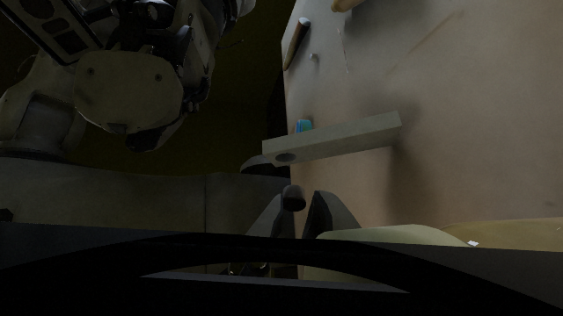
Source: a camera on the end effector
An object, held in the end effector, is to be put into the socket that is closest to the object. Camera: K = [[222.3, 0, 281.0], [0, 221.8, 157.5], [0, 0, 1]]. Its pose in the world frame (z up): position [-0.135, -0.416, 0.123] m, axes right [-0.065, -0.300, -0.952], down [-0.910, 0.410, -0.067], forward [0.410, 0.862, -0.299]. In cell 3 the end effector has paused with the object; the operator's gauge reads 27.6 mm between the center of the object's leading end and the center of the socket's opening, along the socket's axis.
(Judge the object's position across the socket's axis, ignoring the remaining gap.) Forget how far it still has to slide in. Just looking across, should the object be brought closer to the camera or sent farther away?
farther away
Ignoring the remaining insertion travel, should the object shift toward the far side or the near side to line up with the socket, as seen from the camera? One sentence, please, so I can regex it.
It should shift toward the far side.
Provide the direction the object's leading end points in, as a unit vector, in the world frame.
[0.92, 0.31, -0.23]
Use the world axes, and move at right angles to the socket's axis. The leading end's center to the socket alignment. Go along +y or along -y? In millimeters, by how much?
5.4 mm +y
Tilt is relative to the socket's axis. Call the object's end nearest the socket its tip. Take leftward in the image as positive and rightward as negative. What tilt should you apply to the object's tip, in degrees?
6°
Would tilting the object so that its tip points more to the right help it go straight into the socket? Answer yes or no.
no
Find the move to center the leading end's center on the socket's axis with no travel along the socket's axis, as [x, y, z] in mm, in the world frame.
[0.0, 5.4, 1.9]
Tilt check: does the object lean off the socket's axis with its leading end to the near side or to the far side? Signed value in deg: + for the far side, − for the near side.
+22
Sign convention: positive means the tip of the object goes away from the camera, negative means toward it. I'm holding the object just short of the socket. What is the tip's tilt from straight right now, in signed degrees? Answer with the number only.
22
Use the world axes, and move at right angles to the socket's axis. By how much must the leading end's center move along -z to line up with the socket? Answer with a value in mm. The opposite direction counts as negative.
-1.9
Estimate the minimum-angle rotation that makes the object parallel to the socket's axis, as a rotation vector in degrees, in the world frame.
[0, -14, -18]
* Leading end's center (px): (293, 191)
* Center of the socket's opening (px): (285, 157)
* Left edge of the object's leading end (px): (282, 191)
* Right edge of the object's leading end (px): (304, 191)
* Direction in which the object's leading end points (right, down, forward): [0.07, -0.70, 0.71]
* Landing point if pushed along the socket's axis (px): (290, 154)
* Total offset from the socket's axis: 5.7 mm
